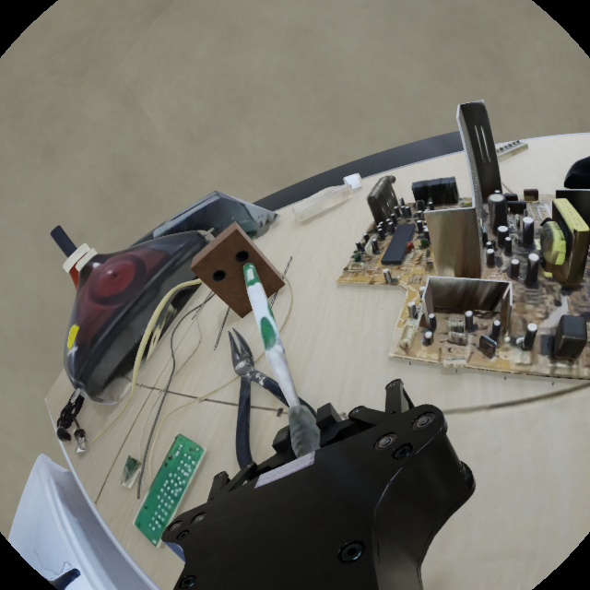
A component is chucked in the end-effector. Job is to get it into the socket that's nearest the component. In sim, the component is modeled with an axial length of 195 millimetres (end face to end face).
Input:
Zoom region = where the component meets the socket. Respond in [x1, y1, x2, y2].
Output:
[190, 200, 290, 300]
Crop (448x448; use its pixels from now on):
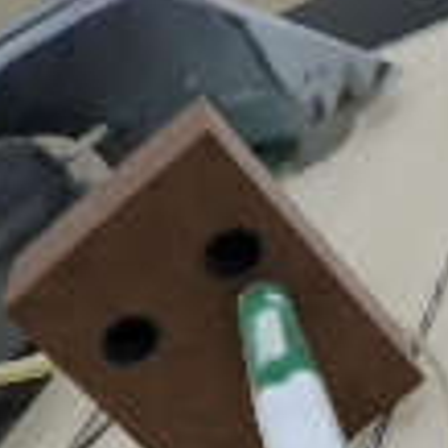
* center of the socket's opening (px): (232, 254)
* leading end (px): (261, 301)
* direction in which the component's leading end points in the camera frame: [-0.29, -0.53, 0.80]
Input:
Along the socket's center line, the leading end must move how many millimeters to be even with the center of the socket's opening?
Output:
Can't tell exactly from this far: roughly 0 to 20 mm. A closer look would settle it.
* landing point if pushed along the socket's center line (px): (256, 282)
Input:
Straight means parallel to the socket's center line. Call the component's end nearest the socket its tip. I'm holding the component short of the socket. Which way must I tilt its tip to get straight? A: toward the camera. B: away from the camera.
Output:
B
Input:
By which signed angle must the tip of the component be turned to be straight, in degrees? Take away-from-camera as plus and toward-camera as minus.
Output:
+5°
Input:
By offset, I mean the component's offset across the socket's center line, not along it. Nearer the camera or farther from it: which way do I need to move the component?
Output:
Nearer the camera.
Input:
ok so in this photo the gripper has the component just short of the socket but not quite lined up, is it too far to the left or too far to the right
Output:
too far to the right
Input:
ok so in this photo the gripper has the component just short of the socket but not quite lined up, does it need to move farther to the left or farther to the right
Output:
farther to the left
